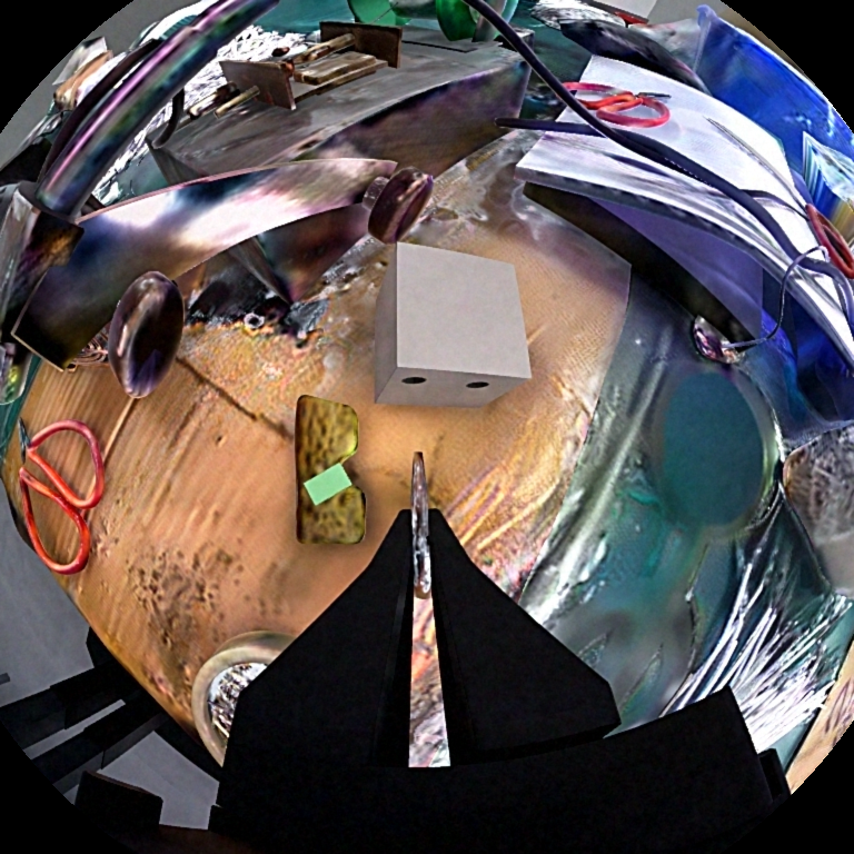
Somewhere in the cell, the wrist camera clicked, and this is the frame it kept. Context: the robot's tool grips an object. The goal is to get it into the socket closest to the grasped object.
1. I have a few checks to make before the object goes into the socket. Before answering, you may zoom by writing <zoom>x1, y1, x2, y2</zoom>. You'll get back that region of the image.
<zoom>300, 320, 540, 560</zoom>
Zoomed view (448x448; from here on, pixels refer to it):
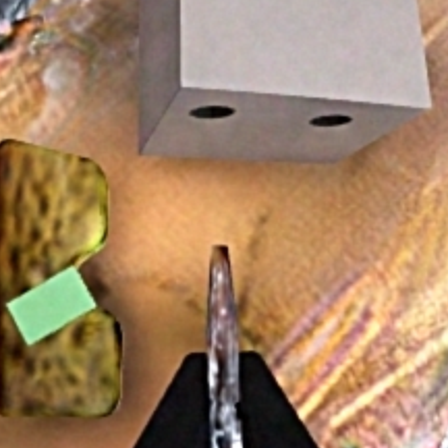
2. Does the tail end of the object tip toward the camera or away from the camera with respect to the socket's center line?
Away
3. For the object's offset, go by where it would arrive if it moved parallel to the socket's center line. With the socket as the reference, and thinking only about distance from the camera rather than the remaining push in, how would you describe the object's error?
Closer to the camera than the target
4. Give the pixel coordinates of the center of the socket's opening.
(212, 112)
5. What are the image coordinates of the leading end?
(219, 245)
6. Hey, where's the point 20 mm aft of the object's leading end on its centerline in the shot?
(223, 365)
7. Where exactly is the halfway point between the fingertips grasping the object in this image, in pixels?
(223, 378)
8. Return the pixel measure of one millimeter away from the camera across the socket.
1.9
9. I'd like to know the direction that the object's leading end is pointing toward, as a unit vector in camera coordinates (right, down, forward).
[-0.03, -1.00, -0.04]
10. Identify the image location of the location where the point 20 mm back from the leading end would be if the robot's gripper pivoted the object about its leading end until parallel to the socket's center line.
(223, 370)
